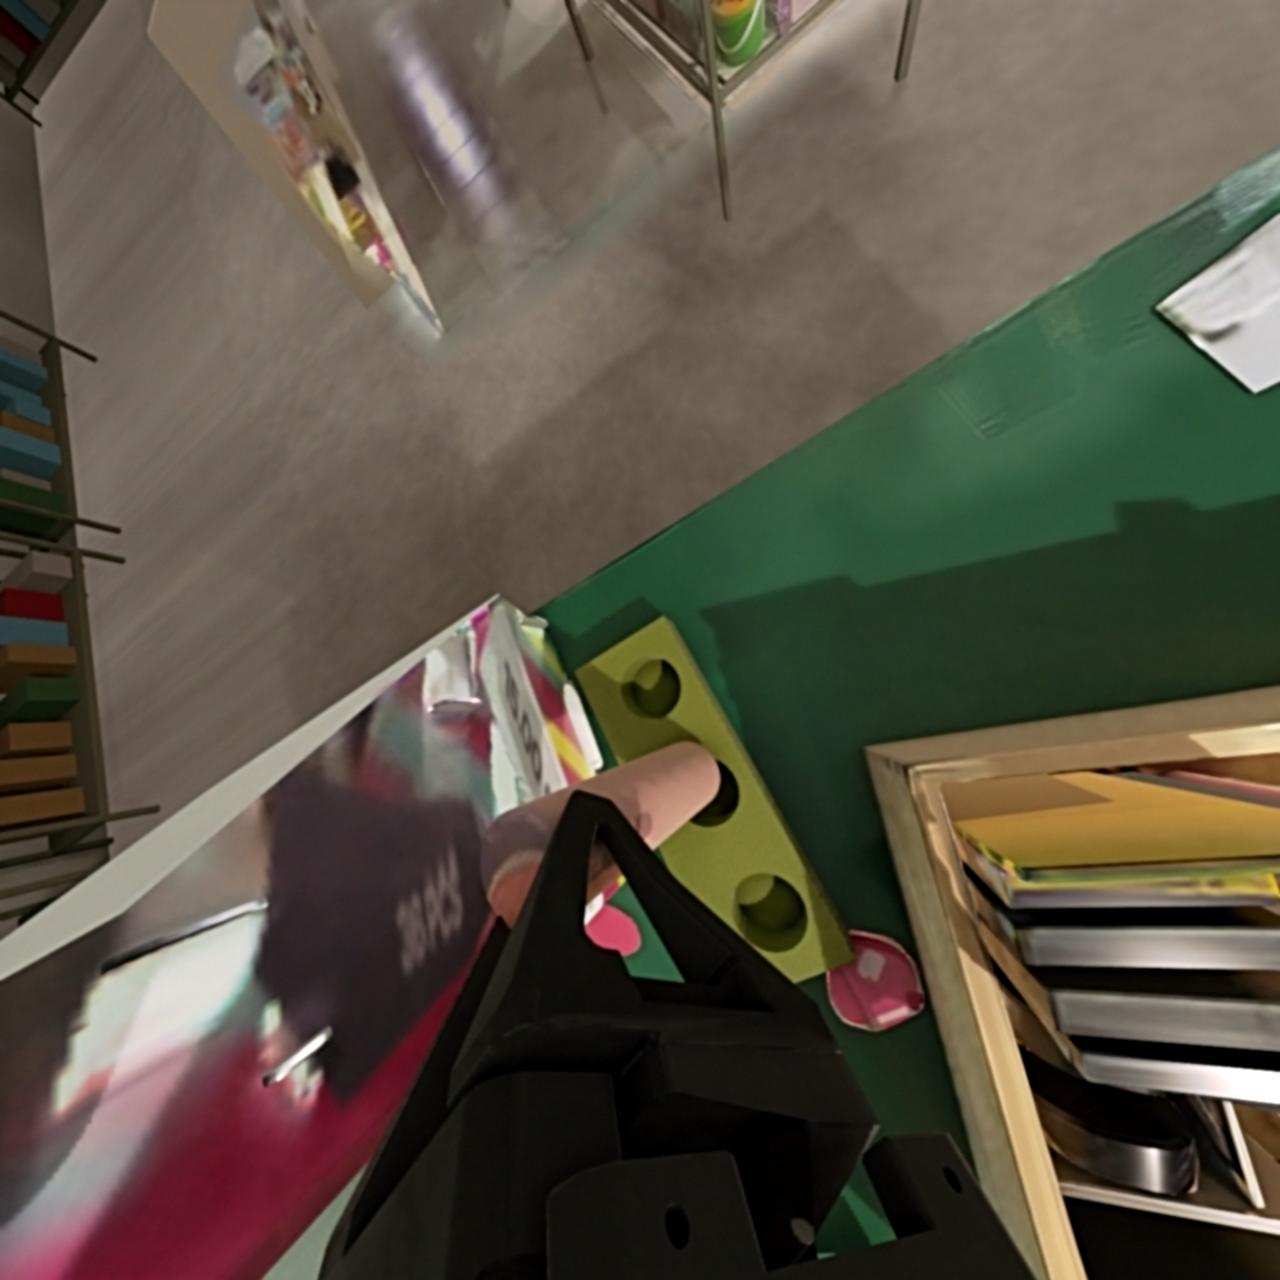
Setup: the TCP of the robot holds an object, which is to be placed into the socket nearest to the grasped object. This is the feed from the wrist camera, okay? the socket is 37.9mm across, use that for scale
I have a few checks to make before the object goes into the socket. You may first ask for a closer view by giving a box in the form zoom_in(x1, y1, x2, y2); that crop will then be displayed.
zoom_in(590, 700, 750, 860)
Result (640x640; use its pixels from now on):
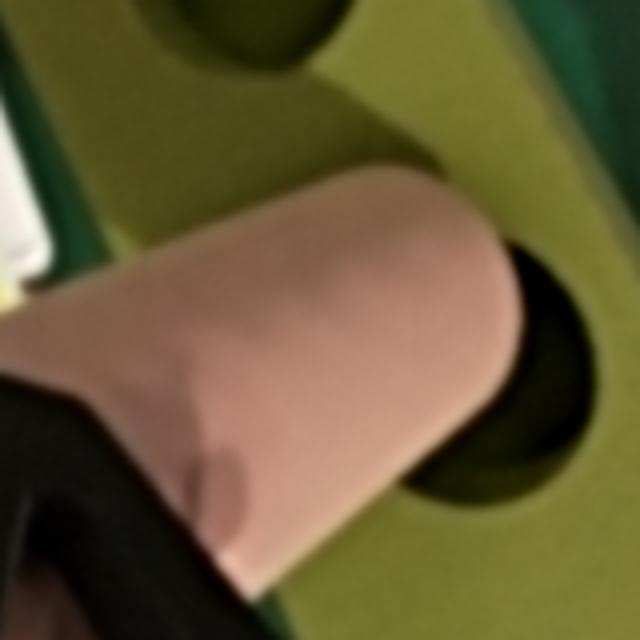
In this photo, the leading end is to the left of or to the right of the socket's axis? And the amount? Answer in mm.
left, 7.5 mm
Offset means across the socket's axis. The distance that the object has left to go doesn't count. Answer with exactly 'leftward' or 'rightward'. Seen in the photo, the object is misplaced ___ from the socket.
leftward
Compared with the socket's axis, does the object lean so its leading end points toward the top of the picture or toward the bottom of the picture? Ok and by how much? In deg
up, 4°
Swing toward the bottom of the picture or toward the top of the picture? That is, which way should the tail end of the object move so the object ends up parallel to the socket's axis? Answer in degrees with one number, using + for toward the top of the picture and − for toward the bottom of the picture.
4
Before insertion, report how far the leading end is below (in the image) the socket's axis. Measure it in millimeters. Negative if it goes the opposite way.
-10.1
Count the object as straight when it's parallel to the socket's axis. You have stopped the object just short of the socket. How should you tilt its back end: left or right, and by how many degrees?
Right, 10°
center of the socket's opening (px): (459, 365)
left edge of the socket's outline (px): (326, 356)
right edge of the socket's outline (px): (598, 375)
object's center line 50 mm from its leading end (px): (231, 393)
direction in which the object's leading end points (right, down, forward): [0.48, 0.06, 0.88]
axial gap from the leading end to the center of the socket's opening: 5.2 mm
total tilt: 11°
